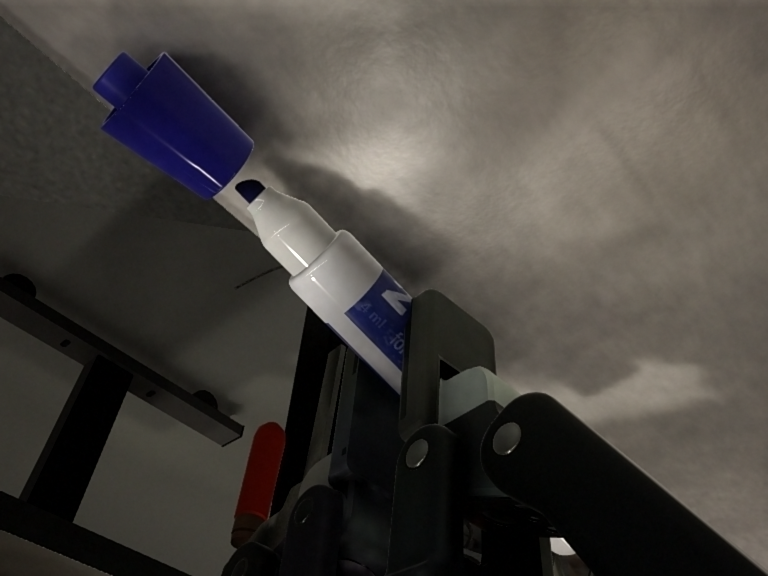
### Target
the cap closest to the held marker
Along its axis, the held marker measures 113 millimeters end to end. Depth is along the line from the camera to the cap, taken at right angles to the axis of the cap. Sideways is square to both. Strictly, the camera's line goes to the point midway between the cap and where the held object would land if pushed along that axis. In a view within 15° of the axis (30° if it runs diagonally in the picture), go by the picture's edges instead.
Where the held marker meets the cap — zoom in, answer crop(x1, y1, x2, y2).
crop(150, 80, 330, 260)
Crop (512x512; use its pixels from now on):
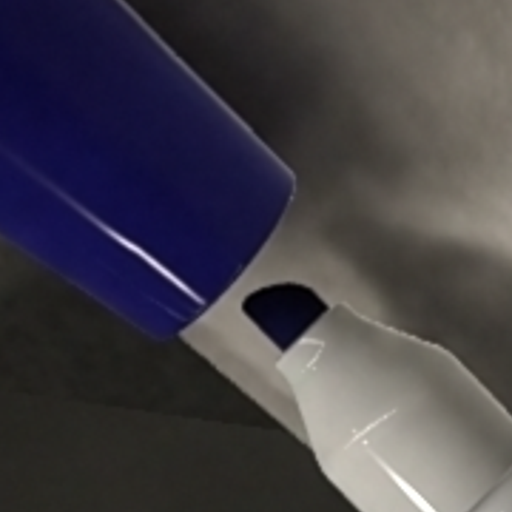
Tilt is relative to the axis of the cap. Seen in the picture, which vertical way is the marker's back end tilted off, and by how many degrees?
Down, 6°
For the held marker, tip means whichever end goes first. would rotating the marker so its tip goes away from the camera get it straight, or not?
no
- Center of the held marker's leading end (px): (253, 290)
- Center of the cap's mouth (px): (224, 256)
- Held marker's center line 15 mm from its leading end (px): (399, 440)
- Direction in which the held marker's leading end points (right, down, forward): [-0.68, -0.71, -0.21]
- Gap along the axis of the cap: 3.2 mm
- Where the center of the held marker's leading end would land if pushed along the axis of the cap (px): (218, 262)
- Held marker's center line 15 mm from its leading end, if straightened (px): (406, 416)
